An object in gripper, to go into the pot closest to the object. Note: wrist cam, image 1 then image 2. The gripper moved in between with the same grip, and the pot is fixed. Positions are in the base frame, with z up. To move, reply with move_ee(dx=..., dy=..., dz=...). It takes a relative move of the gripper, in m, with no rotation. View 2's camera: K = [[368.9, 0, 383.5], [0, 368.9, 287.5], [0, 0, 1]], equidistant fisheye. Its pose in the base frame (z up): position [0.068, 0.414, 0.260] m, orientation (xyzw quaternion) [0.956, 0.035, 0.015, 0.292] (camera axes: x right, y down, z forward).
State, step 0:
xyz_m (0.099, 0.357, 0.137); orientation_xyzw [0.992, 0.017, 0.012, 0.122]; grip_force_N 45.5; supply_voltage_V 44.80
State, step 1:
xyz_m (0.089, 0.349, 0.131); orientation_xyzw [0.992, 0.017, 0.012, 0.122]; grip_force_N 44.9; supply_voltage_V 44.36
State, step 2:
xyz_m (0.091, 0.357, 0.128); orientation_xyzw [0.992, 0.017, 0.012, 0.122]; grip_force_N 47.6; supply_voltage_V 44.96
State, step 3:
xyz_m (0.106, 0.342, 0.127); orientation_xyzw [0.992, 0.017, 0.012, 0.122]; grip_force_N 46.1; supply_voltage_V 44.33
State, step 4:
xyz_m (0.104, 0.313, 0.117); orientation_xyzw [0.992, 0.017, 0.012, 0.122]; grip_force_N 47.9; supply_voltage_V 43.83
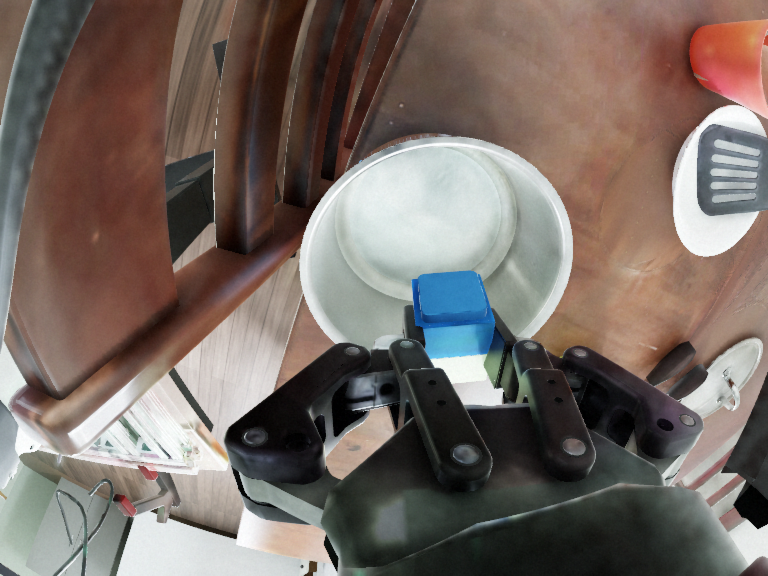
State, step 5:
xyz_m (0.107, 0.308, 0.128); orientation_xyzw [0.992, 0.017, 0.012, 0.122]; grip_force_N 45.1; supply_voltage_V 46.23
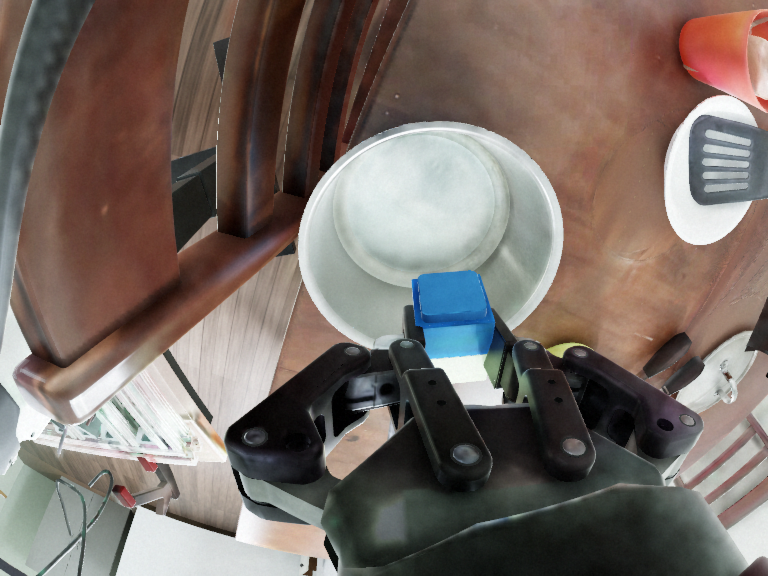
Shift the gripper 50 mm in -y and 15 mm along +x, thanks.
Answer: move_ee(dx=0.015, dy=-0.050, dz=0.000)
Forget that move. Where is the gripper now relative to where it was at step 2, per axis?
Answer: (0.016, -0.049, 0.000)
